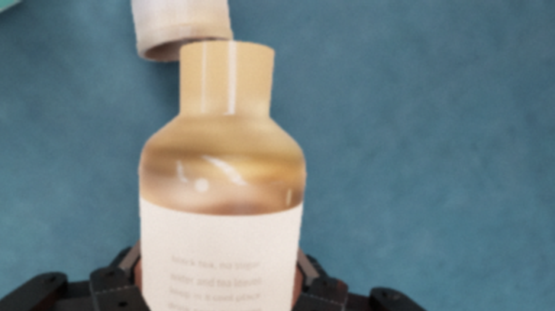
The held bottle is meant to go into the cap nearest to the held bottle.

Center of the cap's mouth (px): [186, 50]
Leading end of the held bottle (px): [227, 51]
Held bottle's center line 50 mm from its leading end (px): [221, 185]
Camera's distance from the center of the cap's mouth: 14.9 cm
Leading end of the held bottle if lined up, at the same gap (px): [188, 68]
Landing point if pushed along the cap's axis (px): [224, 29]
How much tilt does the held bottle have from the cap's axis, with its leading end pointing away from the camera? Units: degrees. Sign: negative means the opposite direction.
-1
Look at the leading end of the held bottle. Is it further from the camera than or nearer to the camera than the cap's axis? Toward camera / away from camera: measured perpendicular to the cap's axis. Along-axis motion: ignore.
Nearer
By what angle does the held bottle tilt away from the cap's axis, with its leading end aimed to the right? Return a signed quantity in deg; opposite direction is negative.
9
